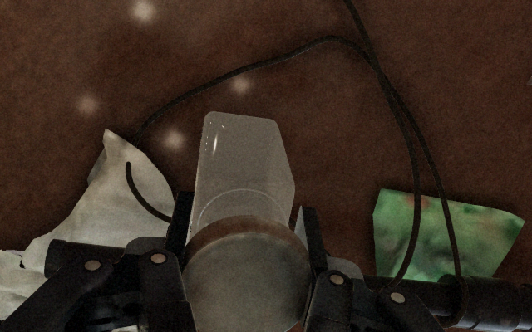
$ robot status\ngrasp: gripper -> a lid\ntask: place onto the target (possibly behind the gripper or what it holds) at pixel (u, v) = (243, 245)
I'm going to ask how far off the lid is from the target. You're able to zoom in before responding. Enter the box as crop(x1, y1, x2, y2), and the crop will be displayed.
crop(90, 72, 350, 332)
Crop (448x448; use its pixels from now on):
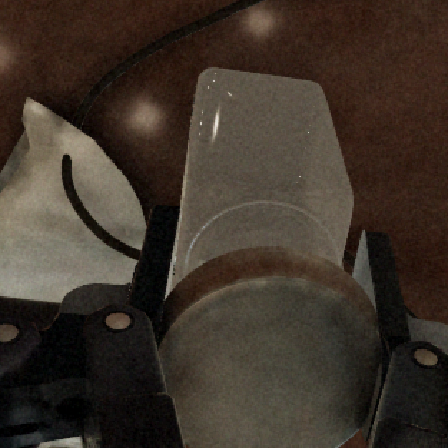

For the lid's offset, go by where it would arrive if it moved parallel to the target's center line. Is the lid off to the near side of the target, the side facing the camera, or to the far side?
near

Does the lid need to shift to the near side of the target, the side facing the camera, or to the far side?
far
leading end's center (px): (266, 345)
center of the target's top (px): (264, 298)
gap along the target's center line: 30 mm
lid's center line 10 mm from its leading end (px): (267, 377)

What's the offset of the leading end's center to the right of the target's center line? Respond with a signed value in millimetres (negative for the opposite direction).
0
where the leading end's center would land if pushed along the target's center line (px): (264, 269)
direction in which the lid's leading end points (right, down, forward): [-0.06, -0.40, 0.91]
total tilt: 0 degrees
